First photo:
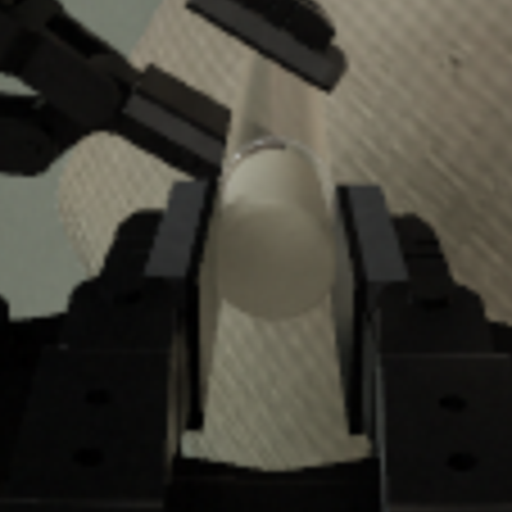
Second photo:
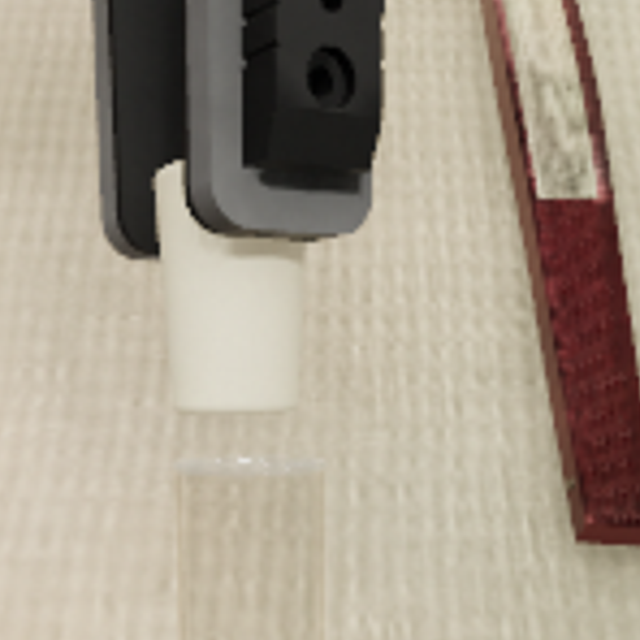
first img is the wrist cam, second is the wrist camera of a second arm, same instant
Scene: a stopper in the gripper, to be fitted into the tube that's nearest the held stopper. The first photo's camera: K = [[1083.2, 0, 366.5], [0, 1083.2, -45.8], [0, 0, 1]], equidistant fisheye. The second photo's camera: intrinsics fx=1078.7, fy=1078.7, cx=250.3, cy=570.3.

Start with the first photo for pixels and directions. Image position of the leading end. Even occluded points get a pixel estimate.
(274, 192)
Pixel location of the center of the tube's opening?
(275, 190)
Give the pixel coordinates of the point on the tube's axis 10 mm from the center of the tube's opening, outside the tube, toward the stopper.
(275, 211)
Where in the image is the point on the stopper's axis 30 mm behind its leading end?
(273, 265)
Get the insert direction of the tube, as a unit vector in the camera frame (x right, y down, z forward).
[-0.06, -0.14, 0.99]
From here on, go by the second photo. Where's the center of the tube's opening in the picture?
(249, 460)
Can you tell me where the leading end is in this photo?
(235, 413)
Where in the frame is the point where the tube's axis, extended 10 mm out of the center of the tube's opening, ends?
(248, 383)
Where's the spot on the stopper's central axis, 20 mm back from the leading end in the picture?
(232, 253)
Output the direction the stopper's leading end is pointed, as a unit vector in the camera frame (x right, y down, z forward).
[0.02, 0.99, 0.16]
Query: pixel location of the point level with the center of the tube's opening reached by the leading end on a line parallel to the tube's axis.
(236, 461)
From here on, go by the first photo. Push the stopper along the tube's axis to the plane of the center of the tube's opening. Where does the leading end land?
(275, 180)
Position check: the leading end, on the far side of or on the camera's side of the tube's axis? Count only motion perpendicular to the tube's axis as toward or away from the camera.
camera's side
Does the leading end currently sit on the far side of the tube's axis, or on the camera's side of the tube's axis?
camera's side
